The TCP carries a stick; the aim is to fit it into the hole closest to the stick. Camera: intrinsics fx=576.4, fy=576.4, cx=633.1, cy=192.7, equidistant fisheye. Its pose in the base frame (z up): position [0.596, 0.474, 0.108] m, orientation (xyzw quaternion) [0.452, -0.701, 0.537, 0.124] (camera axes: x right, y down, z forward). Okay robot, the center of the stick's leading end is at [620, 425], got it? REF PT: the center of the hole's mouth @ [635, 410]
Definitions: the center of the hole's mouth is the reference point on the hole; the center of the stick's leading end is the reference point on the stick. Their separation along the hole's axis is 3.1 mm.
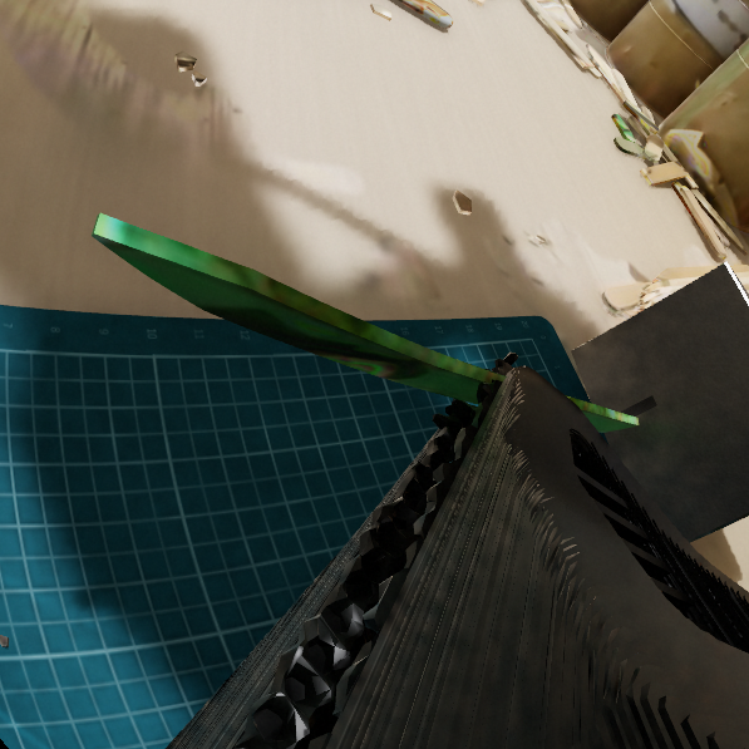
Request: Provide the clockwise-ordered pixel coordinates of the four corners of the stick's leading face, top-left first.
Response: [601, 425], [639, 418], [640, 425], [602, 433]
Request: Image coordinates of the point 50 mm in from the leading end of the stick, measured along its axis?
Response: [499, 392]
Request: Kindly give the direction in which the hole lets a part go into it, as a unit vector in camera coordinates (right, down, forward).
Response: [0.37, 0.43, 0.82]
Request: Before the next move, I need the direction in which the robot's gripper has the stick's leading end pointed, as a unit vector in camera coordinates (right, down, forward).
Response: [0.35, 0.45, 0.82]
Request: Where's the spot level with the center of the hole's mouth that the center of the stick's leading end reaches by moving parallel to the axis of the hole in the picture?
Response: [626, 426]
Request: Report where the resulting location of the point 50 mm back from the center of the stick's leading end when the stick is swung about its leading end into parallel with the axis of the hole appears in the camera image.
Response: [495, 398]
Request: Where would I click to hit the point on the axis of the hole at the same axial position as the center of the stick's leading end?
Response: [630, 408]
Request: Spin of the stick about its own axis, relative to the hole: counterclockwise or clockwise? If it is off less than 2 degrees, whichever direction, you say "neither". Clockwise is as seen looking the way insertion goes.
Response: clockwise
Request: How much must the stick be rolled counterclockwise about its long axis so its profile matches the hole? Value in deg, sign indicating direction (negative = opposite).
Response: 15.0
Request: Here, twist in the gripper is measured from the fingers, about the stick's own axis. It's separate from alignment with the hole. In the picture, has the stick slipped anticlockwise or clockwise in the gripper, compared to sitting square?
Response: clockwise
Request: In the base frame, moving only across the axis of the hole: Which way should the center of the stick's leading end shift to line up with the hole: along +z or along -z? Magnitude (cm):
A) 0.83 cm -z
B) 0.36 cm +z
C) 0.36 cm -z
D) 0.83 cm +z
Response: B
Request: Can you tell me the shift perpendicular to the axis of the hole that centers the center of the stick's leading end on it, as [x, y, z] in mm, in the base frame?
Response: [2.0, -2.1, 3.6]
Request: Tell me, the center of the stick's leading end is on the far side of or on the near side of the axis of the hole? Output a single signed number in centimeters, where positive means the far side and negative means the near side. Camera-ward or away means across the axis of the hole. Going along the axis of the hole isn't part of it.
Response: 0.14
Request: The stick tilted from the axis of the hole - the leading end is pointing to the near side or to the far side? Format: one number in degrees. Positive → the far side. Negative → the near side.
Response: 0.5
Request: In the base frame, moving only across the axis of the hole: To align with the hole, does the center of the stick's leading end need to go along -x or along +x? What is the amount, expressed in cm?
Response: +x, 0.20 cm
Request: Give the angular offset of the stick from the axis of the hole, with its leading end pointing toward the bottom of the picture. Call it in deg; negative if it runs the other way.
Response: 1.1
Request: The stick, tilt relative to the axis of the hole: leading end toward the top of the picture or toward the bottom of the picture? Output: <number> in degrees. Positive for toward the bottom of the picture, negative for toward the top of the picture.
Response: 1.1
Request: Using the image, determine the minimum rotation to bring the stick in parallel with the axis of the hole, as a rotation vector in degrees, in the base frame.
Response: [-1, 0, 1]
